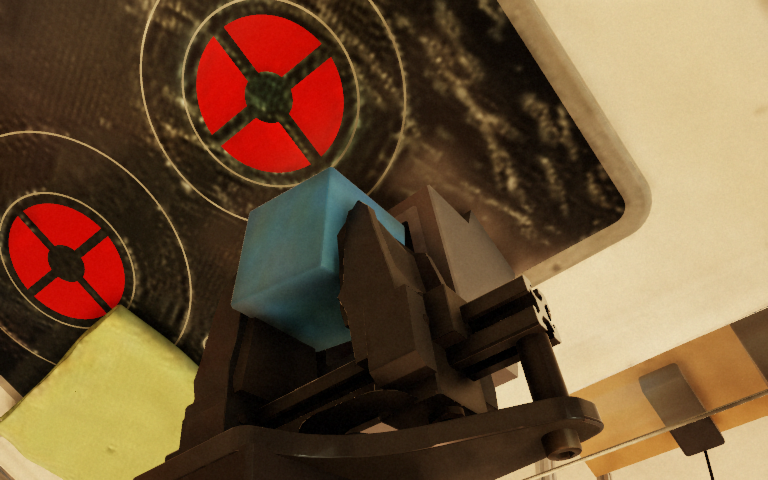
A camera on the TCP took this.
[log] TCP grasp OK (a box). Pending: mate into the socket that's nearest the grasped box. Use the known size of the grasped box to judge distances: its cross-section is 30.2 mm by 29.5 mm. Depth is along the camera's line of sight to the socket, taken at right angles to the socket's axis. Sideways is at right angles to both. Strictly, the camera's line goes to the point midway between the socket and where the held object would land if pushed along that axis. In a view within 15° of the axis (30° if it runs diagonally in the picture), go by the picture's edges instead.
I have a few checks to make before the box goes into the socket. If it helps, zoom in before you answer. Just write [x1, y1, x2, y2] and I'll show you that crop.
[230, 190, 500, 460]
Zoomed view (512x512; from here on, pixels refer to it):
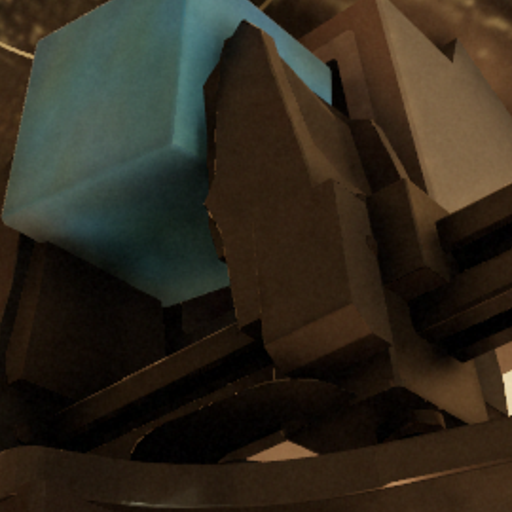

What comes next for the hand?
Twist the box 10 degrees counterclockwise, as seen from its back end. Then push it straight in.

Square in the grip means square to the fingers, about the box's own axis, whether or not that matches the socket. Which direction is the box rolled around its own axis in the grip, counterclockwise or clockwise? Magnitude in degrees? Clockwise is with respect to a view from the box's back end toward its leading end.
9 degrees clockwise

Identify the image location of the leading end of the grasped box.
[250, 189]

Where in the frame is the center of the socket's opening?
[262, 192]

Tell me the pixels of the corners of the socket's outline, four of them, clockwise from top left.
[170, 159], [336, 56], [375, 233], [183, 336]

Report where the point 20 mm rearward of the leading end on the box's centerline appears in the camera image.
[153, 124]

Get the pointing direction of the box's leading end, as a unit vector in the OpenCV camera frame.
[0.61, 0.48, 0.63]

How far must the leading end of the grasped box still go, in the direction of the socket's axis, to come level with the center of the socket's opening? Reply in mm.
2 mm

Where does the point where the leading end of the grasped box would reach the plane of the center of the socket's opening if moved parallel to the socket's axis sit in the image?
[260, 196]
